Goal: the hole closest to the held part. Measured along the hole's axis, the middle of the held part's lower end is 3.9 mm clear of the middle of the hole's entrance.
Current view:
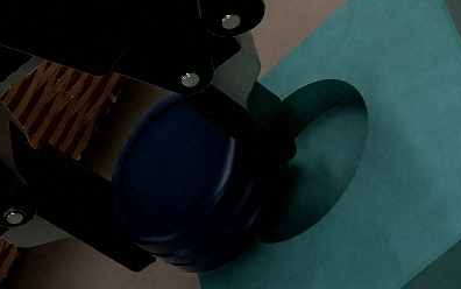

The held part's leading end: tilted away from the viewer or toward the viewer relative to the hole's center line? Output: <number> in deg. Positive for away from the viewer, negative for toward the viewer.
6
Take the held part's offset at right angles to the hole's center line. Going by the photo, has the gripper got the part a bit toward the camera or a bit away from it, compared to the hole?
A bit away from the camera, 15.0 mm.
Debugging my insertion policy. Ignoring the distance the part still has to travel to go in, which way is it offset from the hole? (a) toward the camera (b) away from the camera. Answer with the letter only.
b
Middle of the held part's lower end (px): (221, 193)
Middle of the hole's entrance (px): (298, 159)
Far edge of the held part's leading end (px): (177, 162)
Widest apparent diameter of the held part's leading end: 174 px
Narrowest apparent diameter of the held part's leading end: 111 px
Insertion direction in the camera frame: [0.66, 0.49, 0.57]
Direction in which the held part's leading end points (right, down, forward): [0.61, 0.47, 0.64]
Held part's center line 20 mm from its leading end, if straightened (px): (166, 158)
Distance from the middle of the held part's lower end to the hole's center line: 23.5 mm
